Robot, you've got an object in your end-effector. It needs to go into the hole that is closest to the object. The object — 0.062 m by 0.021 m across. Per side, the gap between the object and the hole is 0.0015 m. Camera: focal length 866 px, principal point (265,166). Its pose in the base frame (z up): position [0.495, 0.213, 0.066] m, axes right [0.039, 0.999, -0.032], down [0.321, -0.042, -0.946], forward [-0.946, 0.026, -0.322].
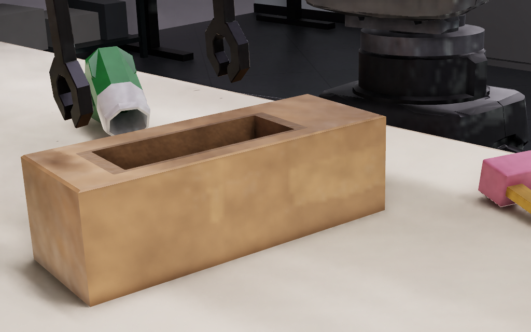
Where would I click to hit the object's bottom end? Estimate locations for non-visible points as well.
(156,99)

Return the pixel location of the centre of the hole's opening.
(195,140)

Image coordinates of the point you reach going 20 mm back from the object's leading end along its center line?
(149,41)

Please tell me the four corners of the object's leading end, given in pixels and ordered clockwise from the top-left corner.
(62,119), (225,72), (244,81), (77,130)

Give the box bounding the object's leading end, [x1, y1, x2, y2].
[62, 72, 244, 130]

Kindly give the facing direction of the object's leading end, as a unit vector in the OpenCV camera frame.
[0.06, 0.90, 0.43]

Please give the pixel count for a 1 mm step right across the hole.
3.0

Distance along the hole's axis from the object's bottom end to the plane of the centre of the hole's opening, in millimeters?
14.1 mm

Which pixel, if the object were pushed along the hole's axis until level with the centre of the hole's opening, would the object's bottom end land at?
(159,140)

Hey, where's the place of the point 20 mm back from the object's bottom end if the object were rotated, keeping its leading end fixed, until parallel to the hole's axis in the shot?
(152,39)

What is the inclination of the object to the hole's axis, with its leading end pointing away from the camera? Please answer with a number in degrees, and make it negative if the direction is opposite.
+7

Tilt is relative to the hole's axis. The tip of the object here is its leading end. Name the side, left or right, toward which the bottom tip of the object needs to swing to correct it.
left

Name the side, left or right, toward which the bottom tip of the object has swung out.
right

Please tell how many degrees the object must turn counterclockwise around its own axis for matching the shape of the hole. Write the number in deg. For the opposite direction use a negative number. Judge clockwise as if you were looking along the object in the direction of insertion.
+1

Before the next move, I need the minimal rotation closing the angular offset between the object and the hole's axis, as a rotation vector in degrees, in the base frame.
[-2, -7, 0]

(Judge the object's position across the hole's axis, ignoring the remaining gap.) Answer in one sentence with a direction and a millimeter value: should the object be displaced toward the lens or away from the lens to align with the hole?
It should be displaced 2.5 mm toward the lens.

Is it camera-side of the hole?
No.

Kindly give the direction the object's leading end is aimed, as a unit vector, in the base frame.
[-0.12, 0.03, -0.99]

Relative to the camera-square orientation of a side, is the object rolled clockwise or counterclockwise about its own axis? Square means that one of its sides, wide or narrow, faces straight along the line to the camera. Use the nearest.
counterclockwise

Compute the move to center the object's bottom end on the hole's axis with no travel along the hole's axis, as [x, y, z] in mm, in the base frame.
[1.6, 12.2, 0.0]

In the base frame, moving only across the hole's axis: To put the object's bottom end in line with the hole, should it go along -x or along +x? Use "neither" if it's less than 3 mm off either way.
neither
